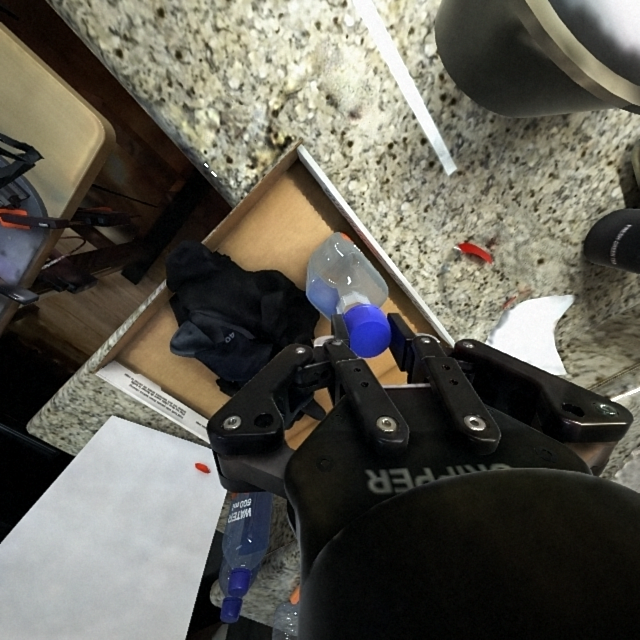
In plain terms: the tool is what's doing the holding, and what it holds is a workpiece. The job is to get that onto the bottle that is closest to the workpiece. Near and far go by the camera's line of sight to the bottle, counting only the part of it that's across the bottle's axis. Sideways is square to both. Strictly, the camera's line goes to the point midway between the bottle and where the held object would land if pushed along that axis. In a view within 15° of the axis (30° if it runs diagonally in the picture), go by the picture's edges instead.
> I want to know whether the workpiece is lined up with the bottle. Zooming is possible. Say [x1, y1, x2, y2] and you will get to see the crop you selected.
[310, 280, 410, 380]
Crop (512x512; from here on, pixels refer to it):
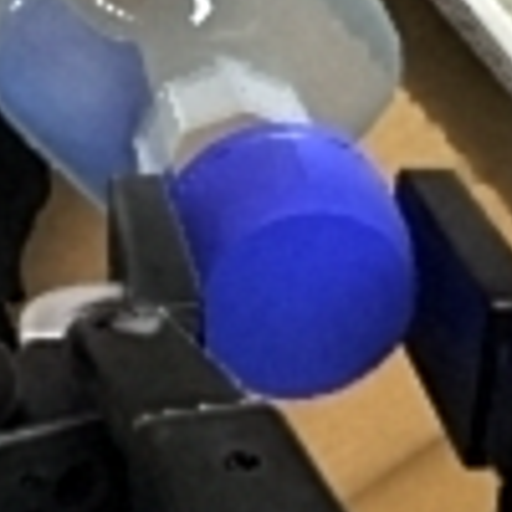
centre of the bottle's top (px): [239, 187]
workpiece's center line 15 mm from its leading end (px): [295, 282]
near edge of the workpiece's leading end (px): [231, 127]
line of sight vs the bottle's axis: 26°
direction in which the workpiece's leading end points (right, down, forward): [-0.04, -0.40, 0.91]
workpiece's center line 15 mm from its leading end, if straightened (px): [294, 285]
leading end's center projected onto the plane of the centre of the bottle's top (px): [258, 197]
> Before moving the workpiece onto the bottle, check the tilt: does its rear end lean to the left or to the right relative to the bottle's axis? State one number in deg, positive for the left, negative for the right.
-1
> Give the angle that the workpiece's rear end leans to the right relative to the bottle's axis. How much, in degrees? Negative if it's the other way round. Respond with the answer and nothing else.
+1
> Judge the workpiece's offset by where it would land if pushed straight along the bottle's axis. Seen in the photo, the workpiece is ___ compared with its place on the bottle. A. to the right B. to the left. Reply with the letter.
A
